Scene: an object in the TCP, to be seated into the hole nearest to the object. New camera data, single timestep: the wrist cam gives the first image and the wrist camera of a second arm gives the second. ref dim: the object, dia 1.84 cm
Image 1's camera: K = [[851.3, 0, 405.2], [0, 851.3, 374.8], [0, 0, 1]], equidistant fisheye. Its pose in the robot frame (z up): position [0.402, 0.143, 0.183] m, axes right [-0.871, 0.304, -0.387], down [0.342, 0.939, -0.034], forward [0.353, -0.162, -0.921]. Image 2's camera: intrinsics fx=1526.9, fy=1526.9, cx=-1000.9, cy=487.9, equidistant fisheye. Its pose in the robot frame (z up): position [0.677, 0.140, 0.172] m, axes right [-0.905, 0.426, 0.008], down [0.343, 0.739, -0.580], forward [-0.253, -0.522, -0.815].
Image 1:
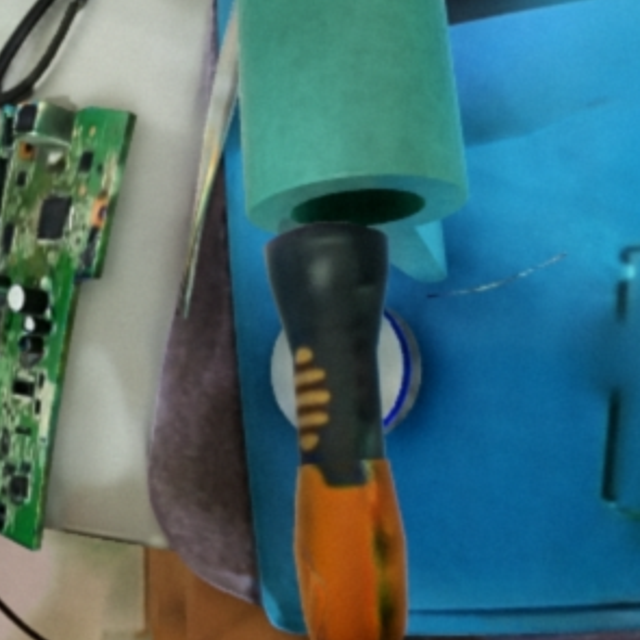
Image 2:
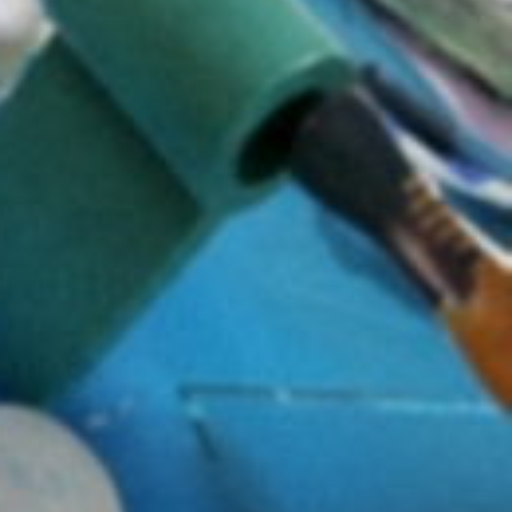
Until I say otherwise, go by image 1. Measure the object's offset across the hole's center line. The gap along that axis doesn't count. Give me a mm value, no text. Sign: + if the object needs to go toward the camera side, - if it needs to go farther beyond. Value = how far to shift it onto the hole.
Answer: -5.5
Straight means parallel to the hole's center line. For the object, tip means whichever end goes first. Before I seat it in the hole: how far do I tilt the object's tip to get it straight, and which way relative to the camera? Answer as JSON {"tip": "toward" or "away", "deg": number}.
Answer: {"tip": "toward", "deg": 5}
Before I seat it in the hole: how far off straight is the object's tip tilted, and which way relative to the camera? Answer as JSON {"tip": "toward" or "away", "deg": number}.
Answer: {"tip": "away", "deg": 5}
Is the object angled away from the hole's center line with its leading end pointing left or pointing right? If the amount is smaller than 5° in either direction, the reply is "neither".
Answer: neither
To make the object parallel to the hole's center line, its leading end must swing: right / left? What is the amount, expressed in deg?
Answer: left, 1°
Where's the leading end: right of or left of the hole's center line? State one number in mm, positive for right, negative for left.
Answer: -5.0
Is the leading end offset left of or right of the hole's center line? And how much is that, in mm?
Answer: left, 5.0 mm
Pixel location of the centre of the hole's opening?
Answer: (358, 209)
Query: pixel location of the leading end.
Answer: (326, 233)
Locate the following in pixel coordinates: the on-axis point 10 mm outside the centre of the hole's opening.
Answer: (363, 273)
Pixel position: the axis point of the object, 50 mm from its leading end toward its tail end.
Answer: (353, 582)
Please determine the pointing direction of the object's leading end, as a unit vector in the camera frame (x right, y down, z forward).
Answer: [-0.09, -0.98, 0.16]
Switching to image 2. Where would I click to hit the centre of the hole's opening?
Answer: (282, 138)
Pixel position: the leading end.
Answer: (316, 126)
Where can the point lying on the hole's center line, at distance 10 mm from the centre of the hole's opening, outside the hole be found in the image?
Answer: (321, 186)
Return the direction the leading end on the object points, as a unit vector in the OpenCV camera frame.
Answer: [-0.23, -0.75, 0.62]
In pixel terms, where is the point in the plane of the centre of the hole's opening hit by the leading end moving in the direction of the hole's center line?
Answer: (297, 104)
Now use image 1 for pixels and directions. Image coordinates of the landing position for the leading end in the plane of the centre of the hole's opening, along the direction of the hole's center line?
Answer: (323, 202)
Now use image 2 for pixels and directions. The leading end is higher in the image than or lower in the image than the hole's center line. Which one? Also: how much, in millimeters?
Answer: higher, 5.5 mm
